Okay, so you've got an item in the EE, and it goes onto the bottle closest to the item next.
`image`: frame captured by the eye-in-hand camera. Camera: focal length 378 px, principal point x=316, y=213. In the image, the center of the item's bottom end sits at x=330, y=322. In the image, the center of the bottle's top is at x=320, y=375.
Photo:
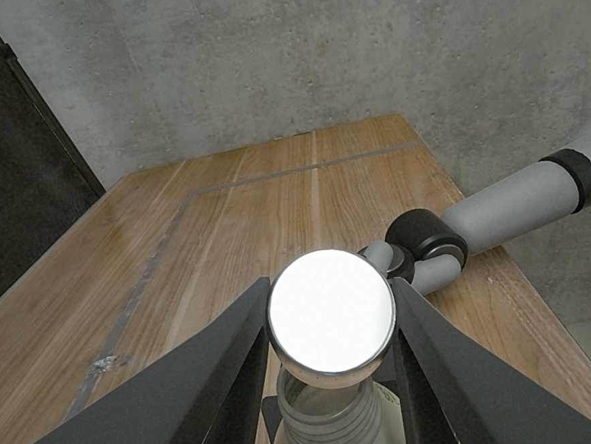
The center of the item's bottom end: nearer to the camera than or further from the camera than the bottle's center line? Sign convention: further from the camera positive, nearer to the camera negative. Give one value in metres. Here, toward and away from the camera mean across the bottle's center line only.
-0.0027

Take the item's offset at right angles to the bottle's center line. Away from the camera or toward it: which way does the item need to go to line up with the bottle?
away

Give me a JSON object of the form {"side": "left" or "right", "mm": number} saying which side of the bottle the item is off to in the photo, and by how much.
{"side": "right", "mm": 8.5}

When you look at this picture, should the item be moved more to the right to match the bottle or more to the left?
left

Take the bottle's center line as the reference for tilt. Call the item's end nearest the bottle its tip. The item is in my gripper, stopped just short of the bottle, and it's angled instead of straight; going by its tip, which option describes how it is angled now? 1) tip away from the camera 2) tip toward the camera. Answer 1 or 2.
1

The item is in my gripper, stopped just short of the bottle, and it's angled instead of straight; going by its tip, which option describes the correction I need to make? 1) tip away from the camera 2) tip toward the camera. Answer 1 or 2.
2

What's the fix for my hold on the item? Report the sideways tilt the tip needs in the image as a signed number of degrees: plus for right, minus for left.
4°

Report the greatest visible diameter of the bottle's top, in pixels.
94

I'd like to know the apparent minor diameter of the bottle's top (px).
79

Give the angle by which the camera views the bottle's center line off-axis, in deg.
38

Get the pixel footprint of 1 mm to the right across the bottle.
2.8

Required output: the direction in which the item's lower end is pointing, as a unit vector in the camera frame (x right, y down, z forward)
[0.03, 0.53, 0.85]

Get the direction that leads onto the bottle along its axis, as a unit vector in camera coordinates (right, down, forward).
[0.22, 0.84, 0.50]

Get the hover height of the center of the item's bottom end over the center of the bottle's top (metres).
0.0258

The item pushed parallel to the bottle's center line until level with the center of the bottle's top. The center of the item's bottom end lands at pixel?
x=345, y=373
